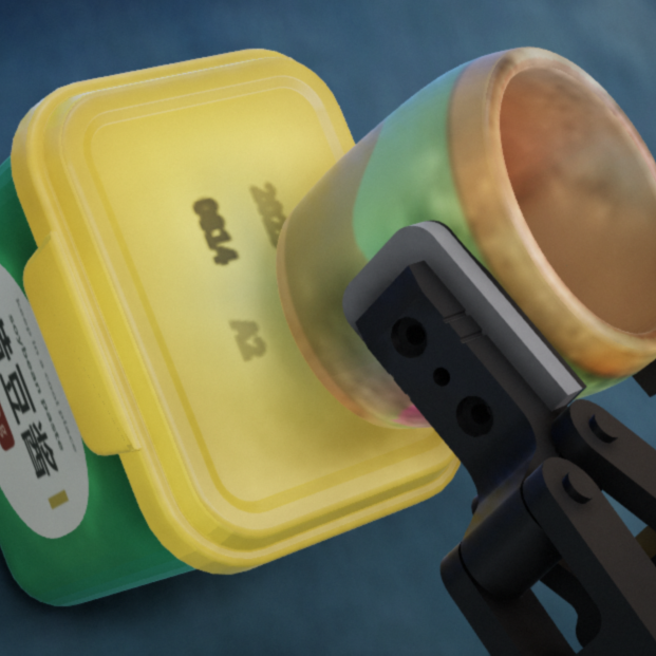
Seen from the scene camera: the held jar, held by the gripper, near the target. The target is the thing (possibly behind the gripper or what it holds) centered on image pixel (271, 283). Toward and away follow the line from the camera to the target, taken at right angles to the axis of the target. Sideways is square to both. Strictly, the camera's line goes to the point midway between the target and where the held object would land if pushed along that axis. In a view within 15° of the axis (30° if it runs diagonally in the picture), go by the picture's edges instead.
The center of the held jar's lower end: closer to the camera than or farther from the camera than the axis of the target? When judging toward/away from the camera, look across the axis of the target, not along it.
Farther
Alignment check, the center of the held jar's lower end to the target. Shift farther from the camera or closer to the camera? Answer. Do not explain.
Closer
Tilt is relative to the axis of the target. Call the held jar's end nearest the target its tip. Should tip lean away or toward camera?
away
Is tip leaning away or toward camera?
toward
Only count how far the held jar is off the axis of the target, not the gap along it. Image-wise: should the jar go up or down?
Up
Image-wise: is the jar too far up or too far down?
Too far down
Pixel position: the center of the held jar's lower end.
(357, 314)
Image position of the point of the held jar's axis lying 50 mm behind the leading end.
(580, 203)
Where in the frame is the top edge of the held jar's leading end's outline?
(299, 203)
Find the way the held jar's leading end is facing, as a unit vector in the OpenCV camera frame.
[-0.72, 0.39, 0.57]
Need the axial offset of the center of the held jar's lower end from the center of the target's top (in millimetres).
5.0 mm
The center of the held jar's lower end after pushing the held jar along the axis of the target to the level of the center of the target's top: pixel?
(340, 323)
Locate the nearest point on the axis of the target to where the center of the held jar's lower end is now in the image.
(288, 274)
